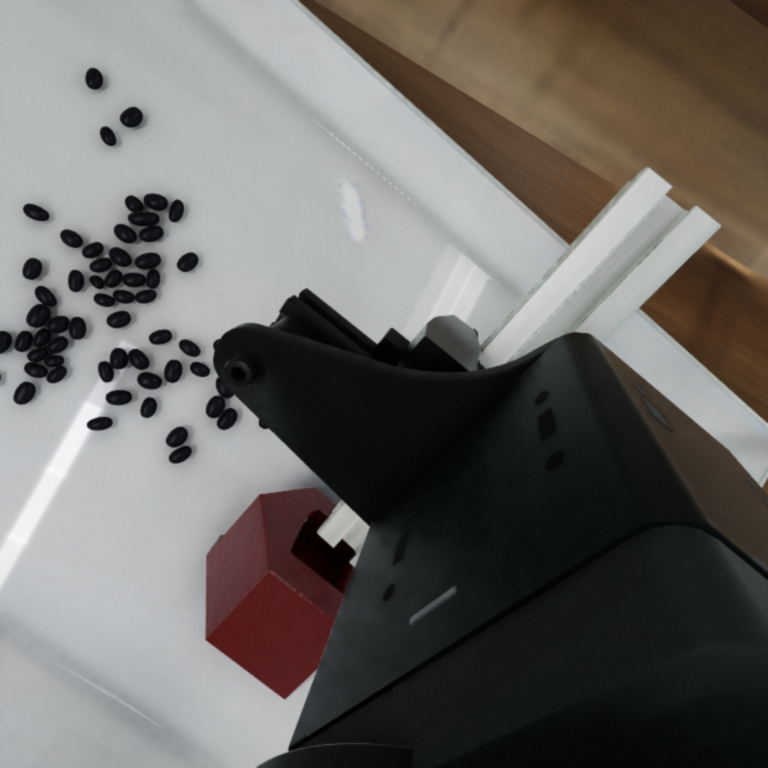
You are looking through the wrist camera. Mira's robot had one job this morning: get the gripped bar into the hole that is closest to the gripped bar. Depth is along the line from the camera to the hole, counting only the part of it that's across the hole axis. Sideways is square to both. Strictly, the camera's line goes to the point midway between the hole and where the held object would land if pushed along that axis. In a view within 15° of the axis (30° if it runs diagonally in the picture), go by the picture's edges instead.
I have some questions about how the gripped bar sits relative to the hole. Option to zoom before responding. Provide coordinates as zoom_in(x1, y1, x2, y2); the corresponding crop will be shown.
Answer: zoom_in(220, 460, 390, 630)
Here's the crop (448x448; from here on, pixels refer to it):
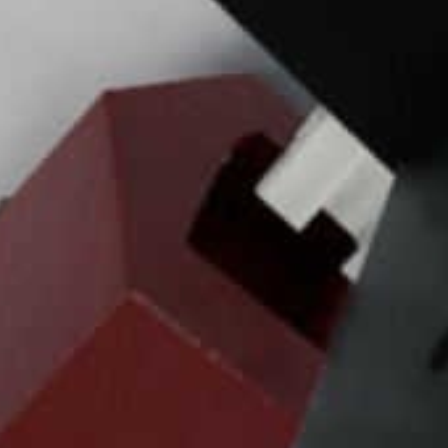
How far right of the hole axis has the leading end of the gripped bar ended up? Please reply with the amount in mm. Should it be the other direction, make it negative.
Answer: 2.5
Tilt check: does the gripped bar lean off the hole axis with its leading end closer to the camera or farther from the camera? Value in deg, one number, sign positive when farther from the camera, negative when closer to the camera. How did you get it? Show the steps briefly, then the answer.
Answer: If it were straight, the gripped bar would be seen about 61° from end-on
It's seen about 55° from end-on
Its tail end leans 61 - 55 = 6° closer to the camera, so its leading end points farther from the camera
So: 6
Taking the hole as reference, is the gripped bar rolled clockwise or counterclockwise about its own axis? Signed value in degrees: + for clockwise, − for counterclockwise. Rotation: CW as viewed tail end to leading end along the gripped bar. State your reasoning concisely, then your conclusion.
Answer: Across its leading end, its midline runs from x=289, y=142 to x=418, y=258
Matched to the hole, that would run from x=285, y=149 to x=420, y=250
So it's rolled about 8° clockwise
So: 8
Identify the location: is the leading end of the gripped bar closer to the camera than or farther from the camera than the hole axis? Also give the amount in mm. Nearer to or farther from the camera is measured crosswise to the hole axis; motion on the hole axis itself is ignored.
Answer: closer, 2.2 mm
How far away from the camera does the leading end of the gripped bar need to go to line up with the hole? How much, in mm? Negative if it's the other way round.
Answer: 2.2
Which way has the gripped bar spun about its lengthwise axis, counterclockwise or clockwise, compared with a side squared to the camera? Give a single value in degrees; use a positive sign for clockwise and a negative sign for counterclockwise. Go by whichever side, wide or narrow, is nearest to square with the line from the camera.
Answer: -7
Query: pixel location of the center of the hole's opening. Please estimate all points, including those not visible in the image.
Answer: x=291, y=234
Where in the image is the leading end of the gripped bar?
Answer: x=353, y=200
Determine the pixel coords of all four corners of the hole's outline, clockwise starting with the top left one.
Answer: x=244, y=117, x=379, y=227, x=347, y=371, x=184, y=242
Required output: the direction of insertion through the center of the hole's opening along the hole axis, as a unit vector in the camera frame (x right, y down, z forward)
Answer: [-0.65, 0.73, 0.23]
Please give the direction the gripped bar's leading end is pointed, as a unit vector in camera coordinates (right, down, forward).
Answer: [-0.61, 0.73, 0.31]
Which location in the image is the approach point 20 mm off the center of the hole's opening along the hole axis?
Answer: x=393, y=128
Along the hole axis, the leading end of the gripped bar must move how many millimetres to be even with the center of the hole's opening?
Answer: 10.7 mm
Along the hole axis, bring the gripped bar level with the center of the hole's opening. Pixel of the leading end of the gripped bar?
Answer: x=298, y=256
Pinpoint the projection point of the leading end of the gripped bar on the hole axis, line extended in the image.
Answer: x=345, y=178
